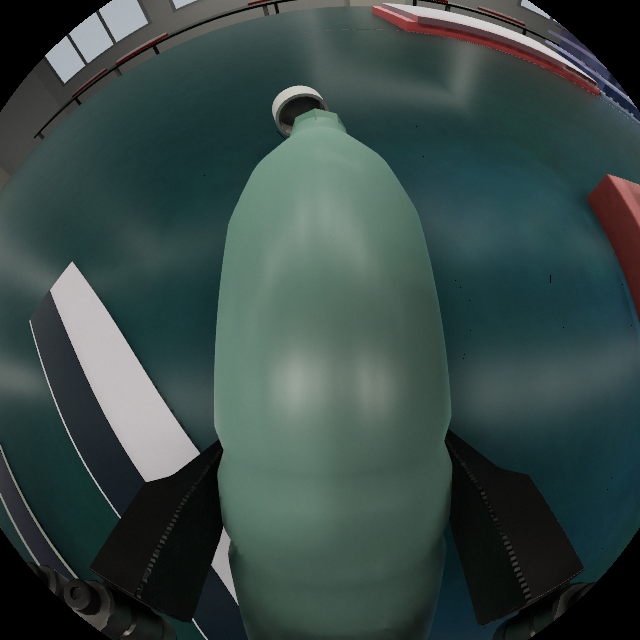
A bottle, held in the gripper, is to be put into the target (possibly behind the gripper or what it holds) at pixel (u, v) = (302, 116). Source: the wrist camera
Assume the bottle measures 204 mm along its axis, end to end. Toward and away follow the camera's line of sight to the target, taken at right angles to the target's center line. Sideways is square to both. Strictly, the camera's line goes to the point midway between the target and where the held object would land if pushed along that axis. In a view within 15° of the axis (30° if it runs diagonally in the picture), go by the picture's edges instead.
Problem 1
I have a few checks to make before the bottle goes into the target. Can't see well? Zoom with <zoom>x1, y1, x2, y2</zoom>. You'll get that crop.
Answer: <zoom>100, 0, 420, 320</zoom>
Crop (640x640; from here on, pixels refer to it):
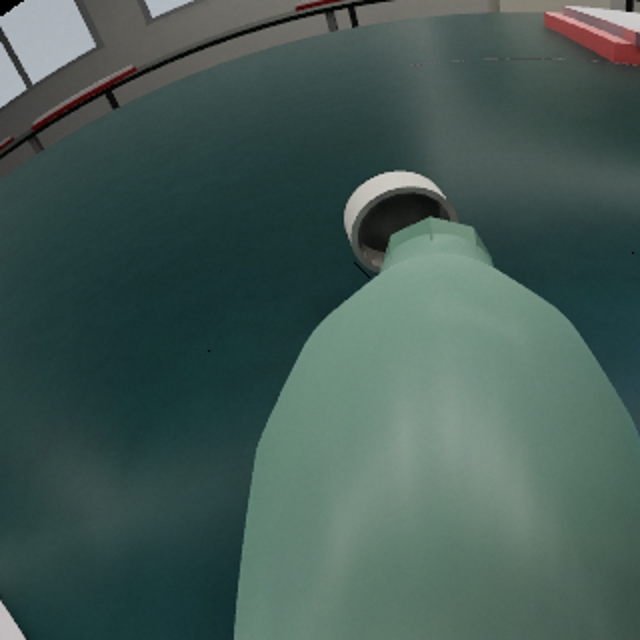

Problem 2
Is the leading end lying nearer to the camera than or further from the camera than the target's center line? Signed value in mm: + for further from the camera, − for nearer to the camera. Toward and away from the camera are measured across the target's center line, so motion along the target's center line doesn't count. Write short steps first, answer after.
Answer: Leading end at [436, 261], target at [405, 233]
Gap along the axis ≈ 31.6 mm
Pushed straight in, it lands at [406, 211]
Its miss has a component of 19.5 px nearer to the camera
Scale that way ≈ 2.99 px/mm
Offset = 19.5 / 2.99 = 6.5 mm
Answer: -6.5

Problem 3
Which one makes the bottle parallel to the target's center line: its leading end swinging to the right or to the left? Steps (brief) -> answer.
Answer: Leading end at [436, 261]
50 mm back along its center line: [445, 418]
If it were straight, that would be at [510, 403]
The difference has a component of 65.5 px to the left
At about 5.86 px/mm, that's 65.5 / 5.86 = 11.2 mm
Its back end leans asin(11.2 / 50) = 13° that way, so its leading end points to the right
Answer: Left
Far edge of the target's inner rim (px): [424, 265]
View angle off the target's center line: 29°
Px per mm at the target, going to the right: 3.6
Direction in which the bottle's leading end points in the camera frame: [-0.04, -0.96, 0.28]
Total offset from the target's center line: 7.3 mm
